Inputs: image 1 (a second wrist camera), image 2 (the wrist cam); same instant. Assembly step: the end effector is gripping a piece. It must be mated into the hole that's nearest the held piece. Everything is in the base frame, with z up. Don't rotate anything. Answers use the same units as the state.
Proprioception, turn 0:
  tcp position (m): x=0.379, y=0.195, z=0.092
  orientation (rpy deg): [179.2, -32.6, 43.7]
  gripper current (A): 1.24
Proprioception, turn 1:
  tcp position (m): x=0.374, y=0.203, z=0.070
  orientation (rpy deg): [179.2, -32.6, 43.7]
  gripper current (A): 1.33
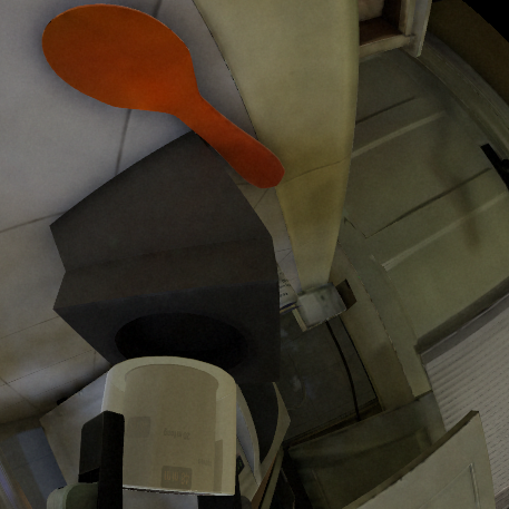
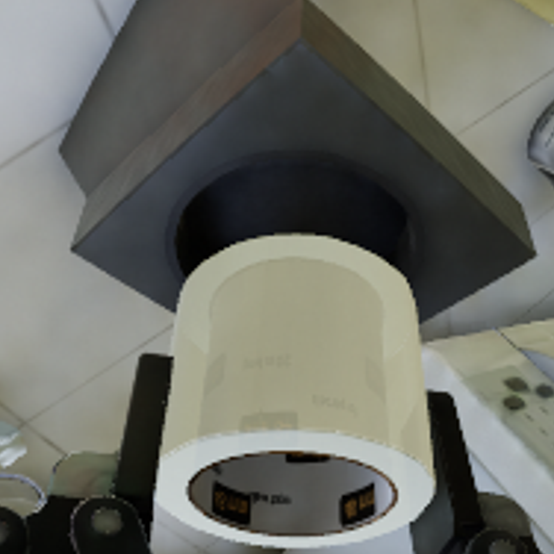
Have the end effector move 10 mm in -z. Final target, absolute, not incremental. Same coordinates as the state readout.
x=0.374, y=0.203, z=0.060

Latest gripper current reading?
1.33 A

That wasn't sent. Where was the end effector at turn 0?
x=0.379, y=0.195, z=0.092

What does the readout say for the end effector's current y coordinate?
0.203
